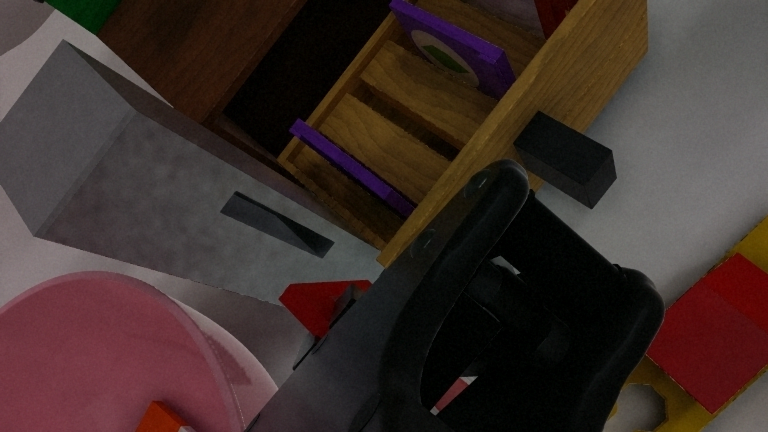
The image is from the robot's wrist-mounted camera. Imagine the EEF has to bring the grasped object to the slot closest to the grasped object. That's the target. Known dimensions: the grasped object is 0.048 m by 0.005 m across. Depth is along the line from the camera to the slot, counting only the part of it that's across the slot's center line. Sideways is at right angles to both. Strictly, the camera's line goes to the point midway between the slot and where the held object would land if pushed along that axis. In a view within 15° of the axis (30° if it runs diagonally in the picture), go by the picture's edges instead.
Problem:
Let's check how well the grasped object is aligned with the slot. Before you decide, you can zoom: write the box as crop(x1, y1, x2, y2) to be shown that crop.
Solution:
crop(180, 72, 540, 432)
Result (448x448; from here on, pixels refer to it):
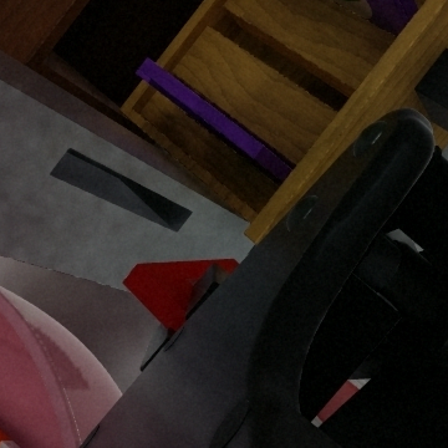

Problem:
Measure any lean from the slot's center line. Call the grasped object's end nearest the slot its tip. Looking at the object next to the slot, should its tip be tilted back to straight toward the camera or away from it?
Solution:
Its tip should be tilted back away from the camera.

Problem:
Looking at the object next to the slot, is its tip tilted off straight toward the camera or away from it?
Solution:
Its tip is tilted off toward the camera.

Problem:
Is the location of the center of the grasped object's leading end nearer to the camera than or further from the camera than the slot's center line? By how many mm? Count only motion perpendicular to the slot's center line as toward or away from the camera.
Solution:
2.7 mm further

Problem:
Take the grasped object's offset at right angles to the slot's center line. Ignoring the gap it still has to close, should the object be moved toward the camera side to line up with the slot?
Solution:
Yes

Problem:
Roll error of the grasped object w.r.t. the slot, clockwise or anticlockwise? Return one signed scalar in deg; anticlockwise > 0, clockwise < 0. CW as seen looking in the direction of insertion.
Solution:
+7
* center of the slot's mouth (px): (130, 195)
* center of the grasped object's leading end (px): (185, 268)
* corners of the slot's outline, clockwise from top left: (69, 147), (193, 212), (177, 232), (48, 174)
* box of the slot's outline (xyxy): [48, 147, 193, 232]
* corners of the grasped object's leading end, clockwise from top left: (136, 262), (233, 257), (221, 272), (120, 282)
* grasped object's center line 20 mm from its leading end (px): (251, 332)
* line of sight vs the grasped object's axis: 72 degrees
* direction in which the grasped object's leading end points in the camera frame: [-0.71, -0.62, 0.32]
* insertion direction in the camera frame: [-0.67, -0.53, 0.52]
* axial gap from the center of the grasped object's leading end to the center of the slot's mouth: 22.4 mm
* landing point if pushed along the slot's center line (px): (125, 210)
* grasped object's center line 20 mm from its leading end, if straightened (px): (246, 327)
